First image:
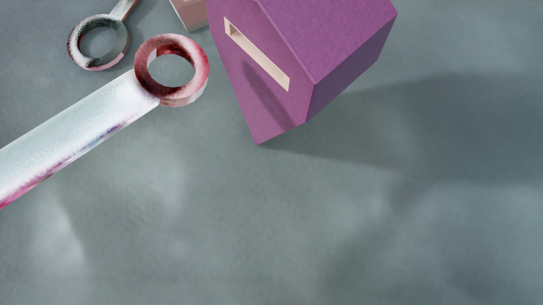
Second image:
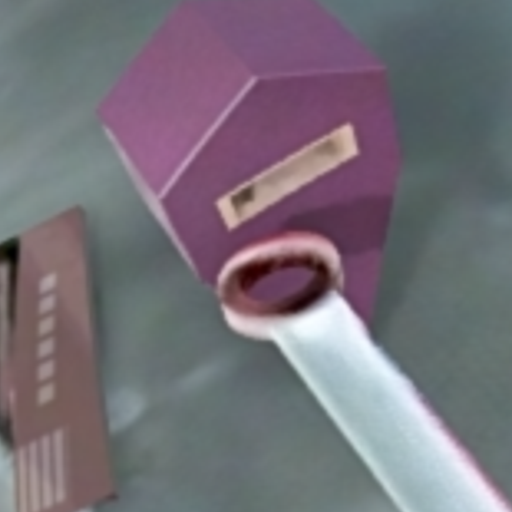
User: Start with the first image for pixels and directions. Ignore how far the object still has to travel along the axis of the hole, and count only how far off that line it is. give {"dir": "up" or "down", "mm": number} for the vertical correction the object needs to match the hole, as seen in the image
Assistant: {"dir": "down", "mm": 11.8}
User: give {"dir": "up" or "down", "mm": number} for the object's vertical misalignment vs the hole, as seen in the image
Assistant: {"dir": "up", "mm": 11.8}
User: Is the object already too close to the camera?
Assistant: No
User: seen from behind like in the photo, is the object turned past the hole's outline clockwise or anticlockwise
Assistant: clockwise
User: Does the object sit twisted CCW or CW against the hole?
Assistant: It sits twisted 7° CW.
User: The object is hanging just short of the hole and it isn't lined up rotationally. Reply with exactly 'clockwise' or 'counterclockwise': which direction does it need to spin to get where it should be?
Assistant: counterclockwise
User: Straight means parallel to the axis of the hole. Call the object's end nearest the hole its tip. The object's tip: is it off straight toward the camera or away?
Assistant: Away, by 8°.
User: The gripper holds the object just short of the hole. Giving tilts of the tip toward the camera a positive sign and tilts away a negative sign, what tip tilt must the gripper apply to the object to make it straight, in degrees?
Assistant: +8°
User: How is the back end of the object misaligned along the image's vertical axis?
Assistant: Tilted up
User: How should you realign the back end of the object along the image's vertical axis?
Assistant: Tilt it down
